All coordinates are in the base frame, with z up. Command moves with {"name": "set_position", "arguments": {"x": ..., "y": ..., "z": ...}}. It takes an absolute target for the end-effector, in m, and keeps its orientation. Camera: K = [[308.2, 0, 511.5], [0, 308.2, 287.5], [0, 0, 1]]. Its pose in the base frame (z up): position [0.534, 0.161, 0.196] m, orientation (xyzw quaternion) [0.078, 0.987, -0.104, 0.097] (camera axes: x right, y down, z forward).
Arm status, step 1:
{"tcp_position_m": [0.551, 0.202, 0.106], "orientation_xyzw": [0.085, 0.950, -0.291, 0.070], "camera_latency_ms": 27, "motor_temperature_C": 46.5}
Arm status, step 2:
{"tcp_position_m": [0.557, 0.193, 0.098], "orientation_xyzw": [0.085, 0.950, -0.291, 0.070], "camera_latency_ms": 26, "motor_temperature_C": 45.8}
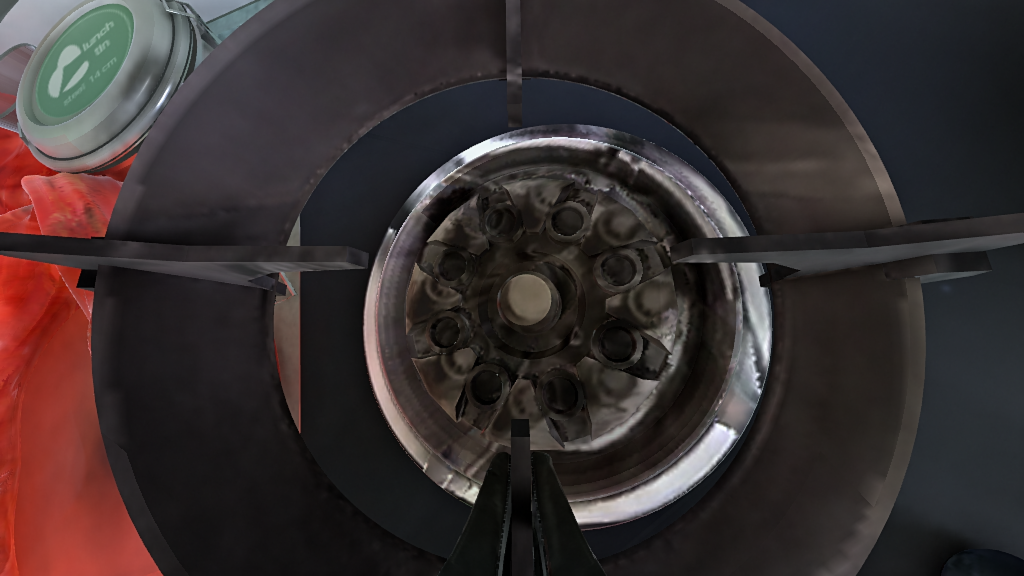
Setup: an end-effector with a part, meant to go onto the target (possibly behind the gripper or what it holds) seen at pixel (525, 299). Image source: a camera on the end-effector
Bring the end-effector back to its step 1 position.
{"name": "set_position", "arguments": {"x": 0.551, "y": 0.202, "z": 0.106}}

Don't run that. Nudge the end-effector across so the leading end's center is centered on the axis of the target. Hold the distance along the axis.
{"name": "set_position", "arguments": {"x": 0.558, "y": 0.195, "z": 0.098}}

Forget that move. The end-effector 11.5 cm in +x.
{"name": "set_position", "arguments": {"x": 0.672, "y": 0.193, "z": 0.098}}

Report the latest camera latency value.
26 ms
